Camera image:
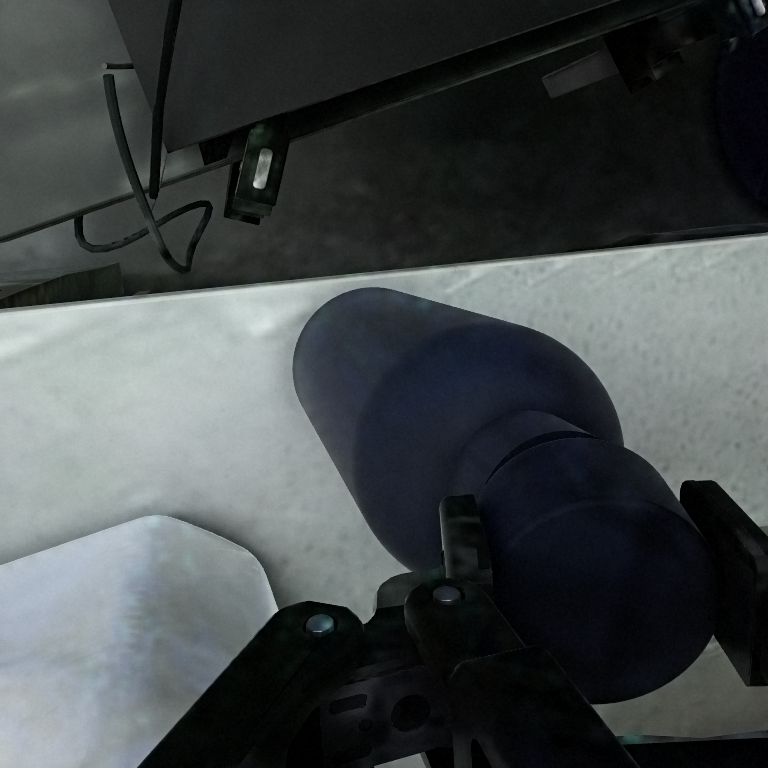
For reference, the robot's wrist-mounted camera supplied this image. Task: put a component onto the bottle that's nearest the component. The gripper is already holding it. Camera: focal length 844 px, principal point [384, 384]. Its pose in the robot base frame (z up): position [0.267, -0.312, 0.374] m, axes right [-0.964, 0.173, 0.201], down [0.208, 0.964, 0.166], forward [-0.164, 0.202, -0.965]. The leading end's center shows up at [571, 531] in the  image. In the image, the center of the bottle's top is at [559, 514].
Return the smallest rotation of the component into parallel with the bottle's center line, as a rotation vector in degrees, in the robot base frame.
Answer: [7, -14, 0]
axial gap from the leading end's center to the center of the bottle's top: 5.5 mm
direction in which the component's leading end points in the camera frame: [0.01, -0.32, 0.95]

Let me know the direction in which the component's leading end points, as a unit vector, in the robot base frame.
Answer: [-0.24, -0.12, -0.96]
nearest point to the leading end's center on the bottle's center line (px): [570, 523]
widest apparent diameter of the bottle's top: 172 px
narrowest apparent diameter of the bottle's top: 153 px

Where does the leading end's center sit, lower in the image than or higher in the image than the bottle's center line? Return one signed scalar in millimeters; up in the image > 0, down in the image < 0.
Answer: -1.7

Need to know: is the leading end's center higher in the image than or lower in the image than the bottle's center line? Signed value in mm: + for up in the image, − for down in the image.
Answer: -1.7
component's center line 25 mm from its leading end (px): [599, 600]
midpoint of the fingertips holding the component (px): [574, 529]

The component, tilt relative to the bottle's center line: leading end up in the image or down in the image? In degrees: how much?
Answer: up, 9°
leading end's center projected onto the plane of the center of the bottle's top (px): [560, 522]

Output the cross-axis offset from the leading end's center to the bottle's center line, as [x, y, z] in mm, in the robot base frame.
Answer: [0.1, -1.8, 0.0]

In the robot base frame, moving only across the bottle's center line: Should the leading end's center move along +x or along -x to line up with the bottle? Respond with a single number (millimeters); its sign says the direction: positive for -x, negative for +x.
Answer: -0.1
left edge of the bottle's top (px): [475, 520]

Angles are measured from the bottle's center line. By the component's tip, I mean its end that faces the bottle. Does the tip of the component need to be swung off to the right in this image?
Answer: No.
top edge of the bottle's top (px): [562, 429]
